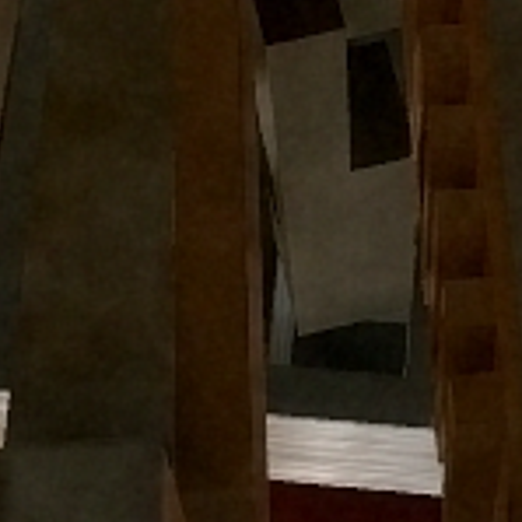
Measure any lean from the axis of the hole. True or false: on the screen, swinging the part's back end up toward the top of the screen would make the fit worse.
True
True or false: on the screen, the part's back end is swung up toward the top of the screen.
True
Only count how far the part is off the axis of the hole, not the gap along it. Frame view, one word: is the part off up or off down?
up
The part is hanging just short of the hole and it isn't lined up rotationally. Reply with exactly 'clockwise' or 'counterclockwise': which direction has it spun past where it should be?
counterclockwise
